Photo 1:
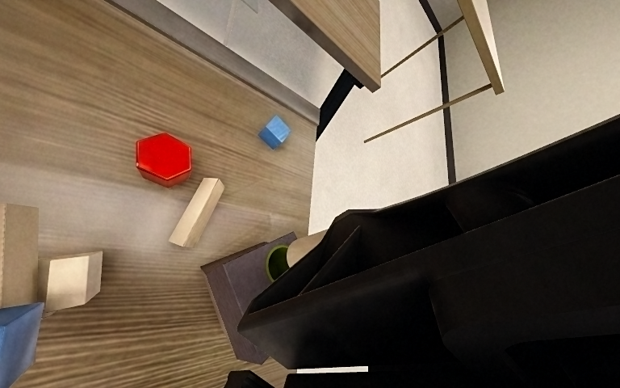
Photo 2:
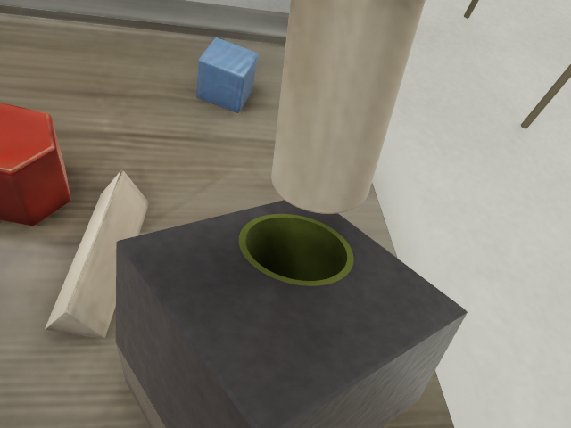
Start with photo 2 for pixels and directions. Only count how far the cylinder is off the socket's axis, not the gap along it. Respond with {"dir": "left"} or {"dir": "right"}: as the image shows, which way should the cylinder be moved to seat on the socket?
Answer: {"dir": "left"}
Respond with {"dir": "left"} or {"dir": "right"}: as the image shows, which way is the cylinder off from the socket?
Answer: {"dir": "right"}
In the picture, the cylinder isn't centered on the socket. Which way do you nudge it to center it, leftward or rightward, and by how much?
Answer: Leftward, 1.8 mm
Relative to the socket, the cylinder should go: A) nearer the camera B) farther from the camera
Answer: A
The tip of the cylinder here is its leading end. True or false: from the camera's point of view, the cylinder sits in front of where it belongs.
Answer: False
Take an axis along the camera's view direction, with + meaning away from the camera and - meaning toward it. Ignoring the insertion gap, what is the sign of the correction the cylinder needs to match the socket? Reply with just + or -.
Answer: -
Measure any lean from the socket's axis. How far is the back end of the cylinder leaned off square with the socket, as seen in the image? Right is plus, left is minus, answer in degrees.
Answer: -3°
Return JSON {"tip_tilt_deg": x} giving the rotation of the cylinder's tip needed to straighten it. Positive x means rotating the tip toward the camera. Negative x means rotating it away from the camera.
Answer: {"tip_tilt_deg": 11}
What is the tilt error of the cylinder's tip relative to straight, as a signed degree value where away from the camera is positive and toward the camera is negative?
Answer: +11°
